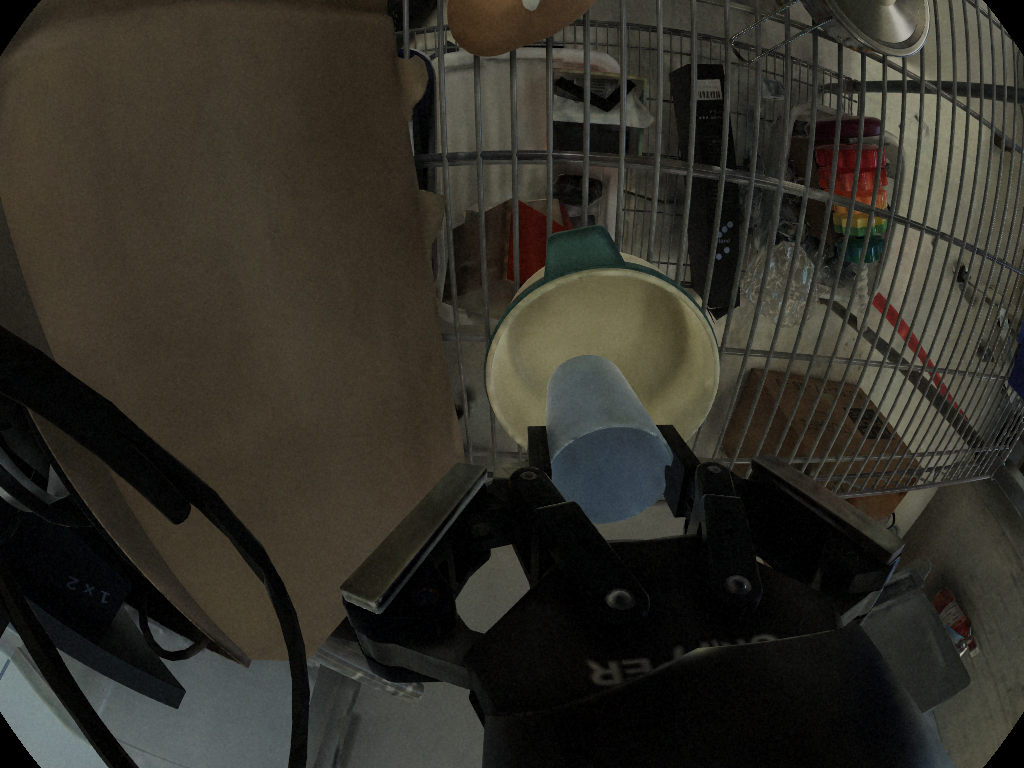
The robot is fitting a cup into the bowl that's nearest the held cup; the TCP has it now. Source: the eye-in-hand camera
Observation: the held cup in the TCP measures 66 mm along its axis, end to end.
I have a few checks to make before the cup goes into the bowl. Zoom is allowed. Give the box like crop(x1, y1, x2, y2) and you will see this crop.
crop(260, 150, 760, 650)
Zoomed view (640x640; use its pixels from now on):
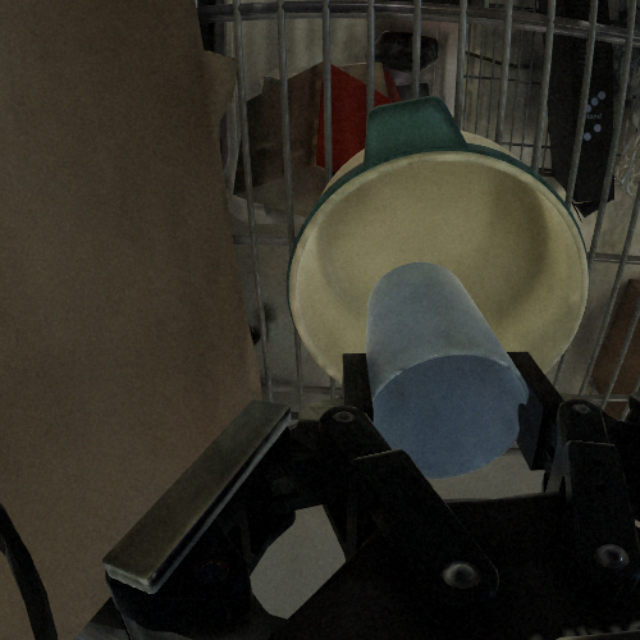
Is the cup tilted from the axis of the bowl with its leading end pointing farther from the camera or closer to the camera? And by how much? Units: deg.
2° farther
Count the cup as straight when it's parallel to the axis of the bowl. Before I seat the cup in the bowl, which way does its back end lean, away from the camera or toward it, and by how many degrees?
Toward the camera, by 2 degrees.
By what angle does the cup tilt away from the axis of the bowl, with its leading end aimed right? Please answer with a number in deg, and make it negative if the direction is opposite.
-6
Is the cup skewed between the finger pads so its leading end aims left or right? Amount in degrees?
1° left
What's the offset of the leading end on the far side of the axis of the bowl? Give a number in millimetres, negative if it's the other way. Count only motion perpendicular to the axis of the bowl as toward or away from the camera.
-6.7
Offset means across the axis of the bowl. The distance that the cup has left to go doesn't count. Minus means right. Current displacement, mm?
10.2 mm
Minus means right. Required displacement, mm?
-10.2 mm
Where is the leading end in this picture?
(416, 305)
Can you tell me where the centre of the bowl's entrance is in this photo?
(442, 304)
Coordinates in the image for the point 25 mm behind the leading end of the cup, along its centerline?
(426, 341)
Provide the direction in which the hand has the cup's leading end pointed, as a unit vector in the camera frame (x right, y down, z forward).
[0.01, -0.49, 0.87]
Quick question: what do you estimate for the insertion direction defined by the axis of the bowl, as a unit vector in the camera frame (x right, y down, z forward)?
[0.10, -0.54, 0.84]
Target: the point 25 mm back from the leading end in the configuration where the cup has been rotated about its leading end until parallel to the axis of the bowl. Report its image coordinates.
(419, 344)
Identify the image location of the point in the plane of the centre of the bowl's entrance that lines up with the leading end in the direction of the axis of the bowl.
(415, 293)
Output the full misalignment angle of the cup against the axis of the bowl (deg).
6
